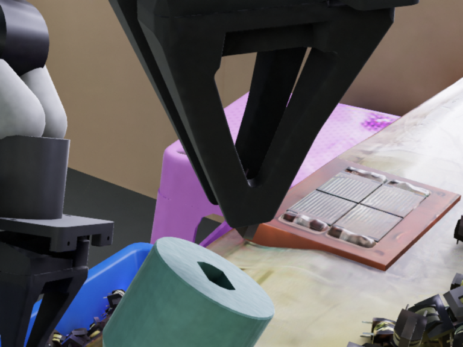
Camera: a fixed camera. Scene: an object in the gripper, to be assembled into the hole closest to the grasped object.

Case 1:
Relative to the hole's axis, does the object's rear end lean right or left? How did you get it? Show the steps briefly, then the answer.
Leading end at (238, 228)
10 mm back along its center line: (250, 200)
If it were straight, that would be at (254, 201)
The difference has a component of 3.8 px left
At about 3.16 px/mm, that's 3.8 / 3.16 = 1.2 mm
Its rear end leans asin(1.2 / 10) = 7° that way, so its leading end points right
Answer: left
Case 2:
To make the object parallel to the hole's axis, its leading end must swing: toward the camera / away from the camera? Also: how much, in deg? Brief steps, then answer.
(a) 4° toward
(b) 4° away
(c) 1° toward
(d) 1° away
Leading end at (238, 228)
10 mm back along its center line: (250, 200)
If it were straight, that would be at (254, 201)
The difference has a component of 0.5 px toward the camera
At about 0.67 px/mm, that's 0.5 / 0.67 = 0.7 mm
Its rear end leans asin(0.7 / 10) = 4° that way, so its leading end points away from the camera
Answer: a
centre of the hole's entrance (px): (216, 275)
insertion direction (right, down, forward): [-0.51, 0.84, 0.20]
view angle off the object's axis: 72°
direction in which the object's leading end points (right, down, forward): [-0.39, 0.88, 0.26]
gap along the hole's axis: 17.5 mm
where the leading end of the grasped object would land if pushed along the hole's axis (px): (210, 272)
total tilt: 8°
